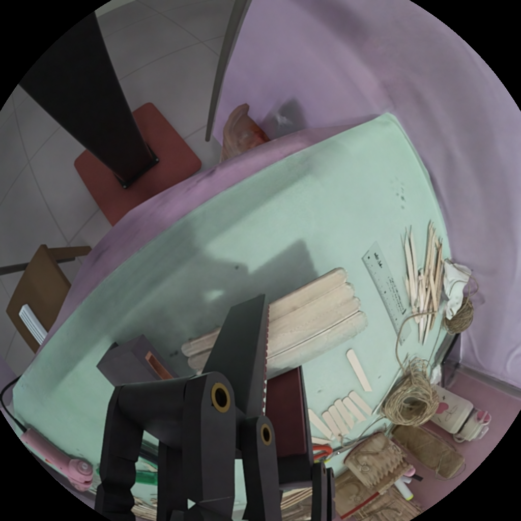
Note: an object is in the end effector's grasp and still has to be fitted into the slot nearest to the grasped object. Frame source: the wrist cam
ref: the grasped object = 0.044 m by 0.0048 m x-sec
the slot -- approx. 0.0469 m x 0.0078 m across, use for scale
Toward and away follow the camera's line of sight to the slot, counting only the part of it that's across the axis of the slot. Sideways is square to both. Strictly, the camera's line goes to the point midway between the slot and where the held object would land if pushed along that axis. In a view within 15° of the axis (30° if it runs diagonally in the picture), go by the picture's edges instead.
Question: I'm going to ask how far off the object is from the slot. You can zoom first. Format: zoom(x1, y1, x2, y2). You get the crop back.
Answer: zoom(80, 211, 390, 521)
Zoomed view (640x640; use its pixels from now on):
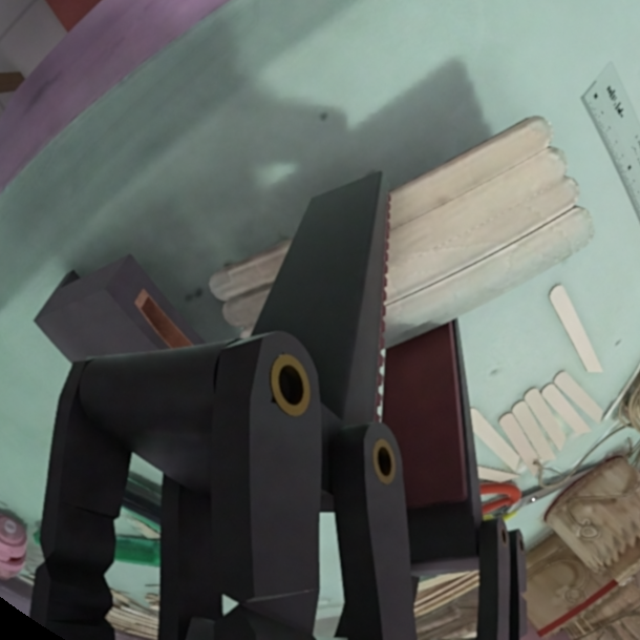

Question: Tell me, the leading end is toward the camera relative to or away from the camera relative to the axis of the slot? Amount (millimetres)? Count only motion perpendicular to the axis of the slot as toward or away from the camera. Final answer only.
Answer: Away, 12.7 mm

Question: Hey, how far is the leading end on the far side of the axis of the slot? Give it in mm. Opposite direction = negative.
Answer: 12.7

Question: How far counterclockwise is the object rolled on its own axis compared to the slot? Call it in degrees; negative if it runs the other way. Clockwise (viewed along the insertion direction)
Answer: -17

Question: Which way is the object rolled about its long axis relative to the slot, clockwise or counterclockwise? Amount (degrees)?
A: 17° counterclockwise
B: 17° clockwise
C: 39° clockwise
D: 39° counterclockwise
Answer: B

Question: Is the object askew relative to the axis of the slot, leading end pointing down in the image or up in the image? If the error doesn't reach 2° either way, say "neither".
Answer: neither

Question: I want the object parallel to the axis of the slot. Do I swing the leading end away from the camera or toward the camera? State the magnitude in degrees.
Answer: Toward, 1°

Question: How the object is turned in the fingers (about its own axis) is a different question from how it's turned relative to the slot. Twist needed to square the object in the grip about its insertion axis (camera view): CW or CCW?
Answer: CCW

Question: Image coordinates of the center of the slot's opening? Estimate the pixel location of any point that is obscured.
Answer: [193, 357]

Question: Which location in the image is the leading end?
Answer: [238, 333]

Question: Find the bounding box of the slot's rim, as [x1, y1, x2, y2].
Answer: [141, 298, 240, 402]

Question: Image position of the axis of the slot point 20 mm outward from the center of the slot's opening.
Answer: [243, 340]

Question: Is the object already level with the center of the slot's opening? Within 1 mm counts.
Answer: No

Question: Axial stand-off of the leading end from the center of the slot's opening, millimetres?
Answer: 11.7 mm

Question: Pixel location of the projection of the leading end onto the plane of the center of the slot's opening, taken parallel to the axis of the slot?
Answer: [211, 343]

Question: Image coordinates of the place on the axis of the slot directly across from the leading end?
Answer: [221, 348]
